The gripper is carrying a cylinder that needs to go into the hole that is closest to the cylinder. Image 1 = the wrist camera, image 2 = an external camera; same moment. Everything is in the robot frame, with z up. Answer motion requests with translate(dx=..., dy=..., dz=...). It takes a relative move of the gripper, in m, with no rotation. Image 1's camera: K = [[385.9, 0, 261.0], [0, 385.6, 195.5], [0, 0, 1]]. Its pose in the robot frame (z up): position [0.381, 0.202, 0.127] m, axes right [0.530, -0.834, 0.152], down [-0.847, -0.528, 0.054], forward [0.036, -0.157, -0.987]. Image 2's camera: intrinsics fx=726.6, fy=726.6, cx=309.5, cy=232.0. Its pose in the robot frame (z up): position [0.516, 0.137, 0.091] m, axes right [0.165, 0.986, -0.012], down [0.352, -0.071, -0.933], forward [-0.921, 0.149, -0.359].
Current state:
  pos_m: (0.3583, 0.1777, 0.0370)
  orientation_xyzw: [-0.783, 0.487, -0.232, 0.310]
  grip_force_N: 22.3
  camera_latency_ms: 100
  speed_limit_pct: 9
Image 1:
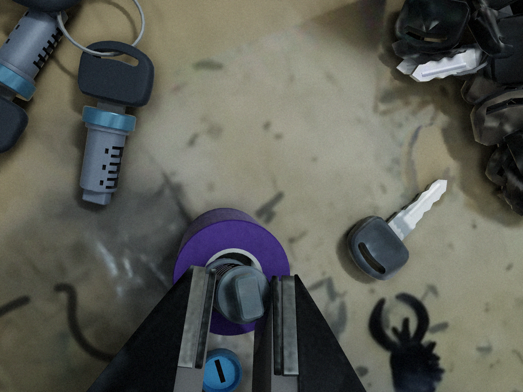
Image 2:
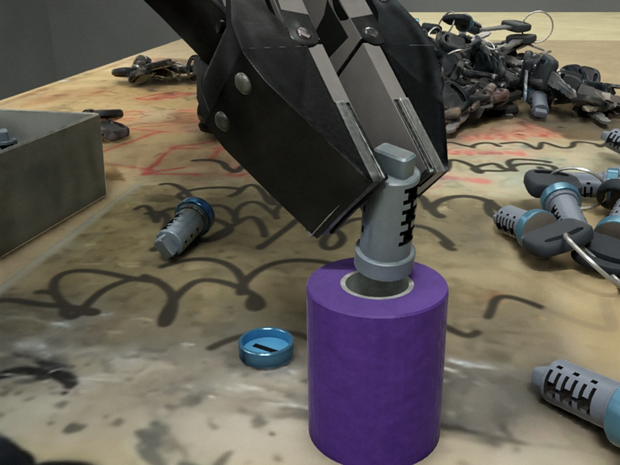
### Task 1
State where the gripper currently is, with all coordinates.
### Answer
(0.3583, 0.1777, 0.0370)

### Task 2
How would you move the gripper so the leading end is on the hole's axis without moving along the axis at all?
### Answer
translate(dx=0.0019, dy=-0.0021, dz=0.0000)
